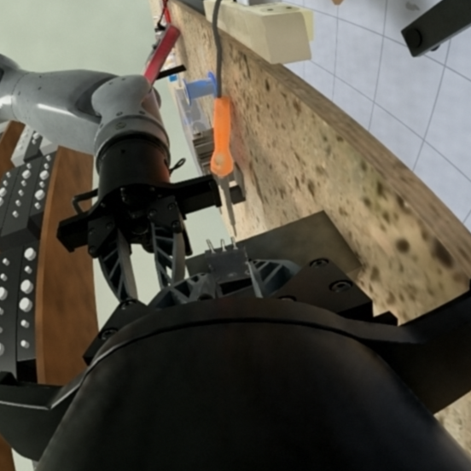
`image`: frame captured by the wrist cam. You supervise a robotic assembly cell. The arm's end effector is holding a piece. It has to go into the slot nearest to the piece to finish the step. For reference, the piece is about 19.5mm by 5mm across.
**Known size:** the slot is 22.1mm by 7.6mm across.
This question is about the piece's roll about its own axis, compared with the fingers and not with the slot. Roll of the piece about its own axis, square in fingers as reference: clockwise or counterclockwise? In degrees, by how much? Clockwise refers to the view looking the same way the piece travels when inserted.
clockwise, 2°
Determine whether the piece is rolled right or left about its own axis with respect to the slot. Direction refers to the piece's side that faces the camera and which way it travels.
left
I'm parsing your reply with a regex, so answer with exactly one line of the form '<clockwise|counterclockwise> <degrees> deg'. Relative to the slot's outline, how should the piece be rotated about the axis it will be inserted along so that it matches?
counterclockwise 12 deg
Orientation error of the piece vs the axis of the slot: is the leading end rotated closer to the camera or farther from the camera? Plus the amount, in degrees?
closer, 5°
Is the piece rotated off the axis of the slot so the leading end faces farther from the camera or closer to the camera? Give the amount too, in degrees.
closer, 5°
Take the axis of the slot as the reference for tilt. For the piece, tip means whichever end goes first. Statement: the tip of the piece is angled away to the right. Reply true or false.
true
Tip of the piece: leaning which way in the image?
Right
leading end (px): (234,277)
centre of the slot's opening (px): (239,283)
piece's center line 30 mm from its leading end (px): (222,244)
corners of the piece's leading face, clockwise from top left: (216,276), (250,269), (252,277), (217,284)
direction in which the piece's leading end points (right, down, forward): [0.17, 0.75, 0.64]
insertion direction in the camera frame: [0.09, 0.71, 0.70]
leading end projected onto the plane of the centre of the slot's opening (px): (235,284)
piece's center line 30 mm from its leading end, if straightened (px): (227,248)
